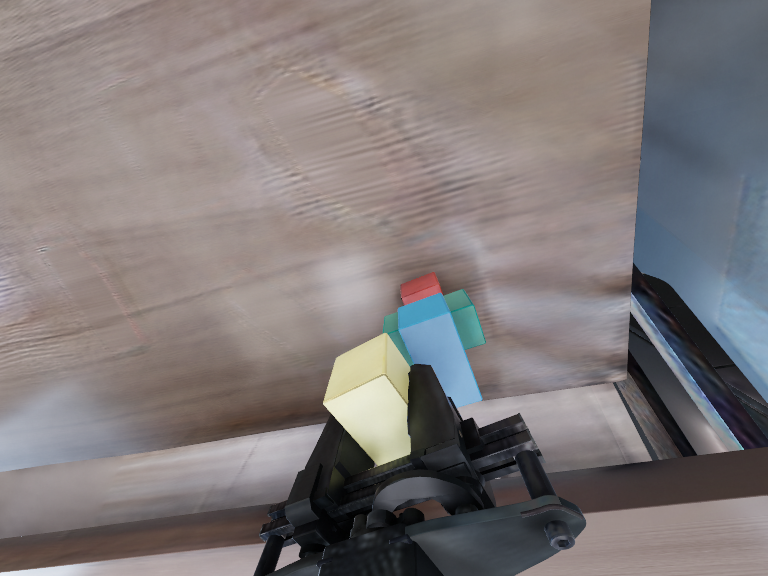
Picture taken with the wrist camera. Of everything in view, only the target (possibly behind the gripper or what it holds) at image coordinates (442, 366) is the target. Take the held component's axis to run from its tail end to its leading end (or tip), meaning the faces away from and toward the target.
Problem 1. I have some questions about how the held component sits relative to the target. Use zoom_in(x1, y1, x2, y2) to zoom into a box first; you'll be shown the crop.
zoom_in(260, 230, 530, 500)
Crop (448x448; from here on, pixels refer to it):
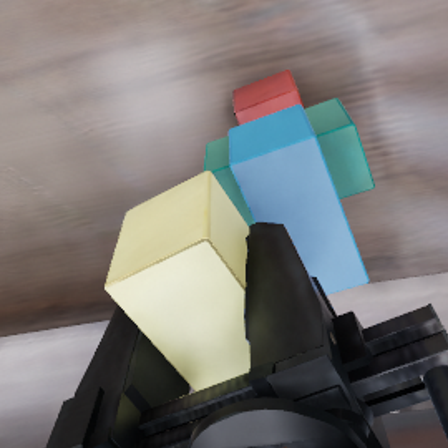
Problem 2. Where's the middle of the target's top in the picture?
(302, 226)
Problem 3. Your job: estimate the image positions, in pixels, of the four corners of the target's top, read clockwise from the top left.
(227, 164), (316, 133), (372, 284), (291, 306)
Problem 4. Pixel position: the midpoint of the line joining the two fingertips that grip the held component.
(219, 275)
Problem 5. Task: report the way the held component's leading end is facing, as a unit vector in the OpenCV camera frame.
[0.01, -0.39, 0.92]
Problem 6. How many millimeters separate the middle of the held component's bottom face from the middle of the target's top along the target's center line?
16.2 mm
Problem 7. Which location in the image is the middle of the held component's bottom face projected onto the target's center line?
(311, 260)
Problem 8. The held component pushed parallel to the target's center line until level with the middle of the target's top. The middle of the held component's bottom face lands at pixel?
(221, 230)
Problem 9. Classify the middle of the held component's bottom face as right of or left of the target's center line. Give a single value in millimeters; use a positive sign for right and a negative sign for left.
-26.7
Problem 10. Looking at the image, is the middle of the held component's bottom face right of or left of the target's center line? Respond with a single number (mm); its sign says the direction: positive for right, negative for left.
-26.7
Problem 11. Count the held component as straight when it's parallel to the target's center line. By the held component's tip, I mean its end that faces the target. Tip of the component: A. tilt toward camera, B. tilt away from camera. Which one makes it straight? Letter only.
B
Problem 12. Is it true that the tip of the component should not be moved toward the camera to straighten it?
Yes
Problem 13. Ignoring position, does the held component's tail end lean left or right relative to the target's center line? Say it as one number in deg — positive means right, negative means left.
1
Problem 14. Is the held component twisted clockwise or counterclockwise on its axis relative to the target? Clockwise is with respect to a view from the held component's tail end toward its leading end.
Counterclockwise
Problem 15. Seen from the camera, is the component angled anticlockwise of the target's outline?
Yes
